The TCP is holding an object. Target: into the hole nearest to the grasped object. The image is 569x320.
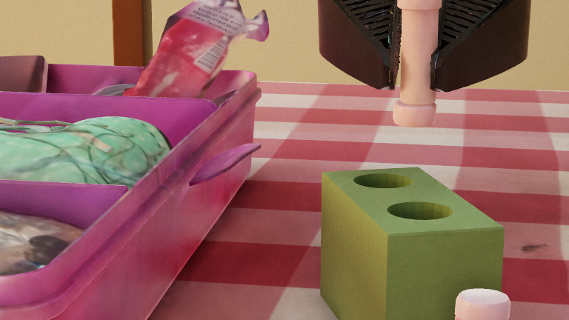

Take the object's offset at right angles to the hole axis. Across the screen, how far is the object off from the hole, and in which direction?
8.6 mm to the right

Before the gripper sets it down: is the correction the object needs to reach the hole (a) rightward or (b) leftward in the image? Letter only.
b

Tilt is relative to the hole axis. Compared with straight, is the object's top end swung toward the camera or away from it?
The top end is swung toward the camera.

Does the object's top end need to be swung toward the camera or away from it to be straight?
The top end needs to be swung away from the camera.

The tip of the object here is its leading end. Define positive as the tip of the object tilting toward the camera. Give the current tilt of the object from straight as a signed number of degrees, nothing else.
-3

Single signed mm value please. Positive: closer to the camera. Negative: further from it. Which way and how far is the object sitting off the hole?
4.4

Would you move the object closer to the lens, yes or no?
No

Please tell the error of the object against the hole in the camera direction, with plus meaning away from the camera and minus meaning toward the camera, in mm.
-4.4 mm
